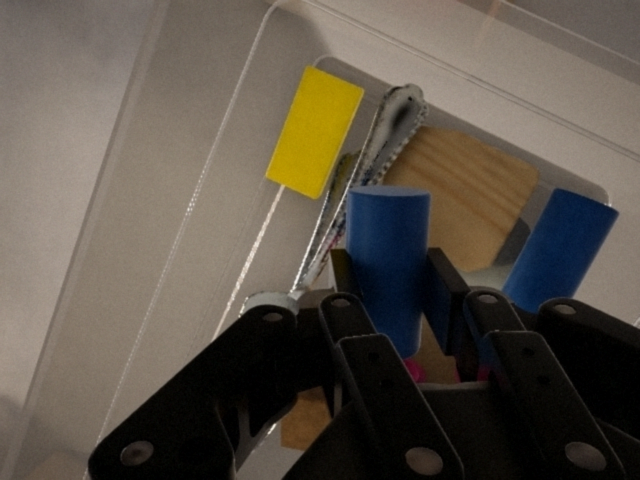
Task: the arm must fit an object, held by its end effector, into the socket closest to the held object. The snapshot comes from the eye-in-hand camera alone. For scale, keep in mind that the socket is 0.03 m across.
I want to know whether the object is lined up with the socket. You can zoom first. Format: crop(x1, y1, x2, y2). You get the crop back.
crop(260, 170, 570, 480)
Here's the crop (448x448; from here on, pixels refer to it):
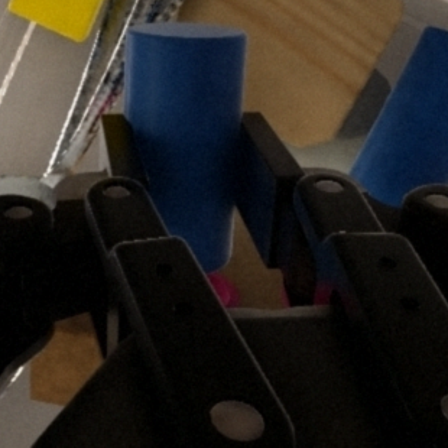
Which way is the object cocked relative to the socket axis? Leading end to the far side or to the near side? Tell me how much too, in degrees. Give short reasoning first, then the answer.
If it were straight, the object would be seen about 65° from end-on
It's seen about 64° from end-on
Its rear end leans 65 - 64 = 1° to the near side, so its leading end points to the far side
So: far side, 1°
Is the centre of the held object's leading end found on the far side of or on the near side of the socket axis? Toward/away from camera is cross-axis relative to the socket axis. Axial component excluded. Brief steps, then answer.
Leading end at (174, 251), socket at (171, 290)
Gap along the axis ≈ 11.9 mm
Pushed straight in, it lands at (171, 293)
Its miss has a component of 3.7 px to the near side
Scale that way ≈ 1.85 px/mm
Offset = 3.7 / 1.85 = 2.0 mm
So: near side
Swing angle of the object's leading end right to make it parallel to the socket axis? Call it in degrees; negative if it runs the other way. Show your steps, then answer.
Leading end at (174, 251)
50 mm back along its center line: (184, 61)
If it were straight, that would be at (185, 60)
The difference has a component of 1.0 px left
At about 4.18 px/mm, that's 1.0 / 4.18 = 0.2 mm
Its rear end leans asin(0.2 / 50) = 0° that way
So: 0
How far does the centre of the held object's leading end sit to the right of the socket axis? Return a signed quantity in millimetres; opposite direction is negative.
+0.1
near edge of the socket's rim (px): (169, 319)
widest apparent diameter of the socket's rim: 115 px
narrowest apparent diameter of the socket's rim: 55 px
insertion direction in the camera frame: [-0.03, 0.97, 0.22]
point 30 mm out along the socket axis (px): (177, 182)
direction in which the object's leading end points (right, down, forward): [-0.02, 0.97, 0.24]
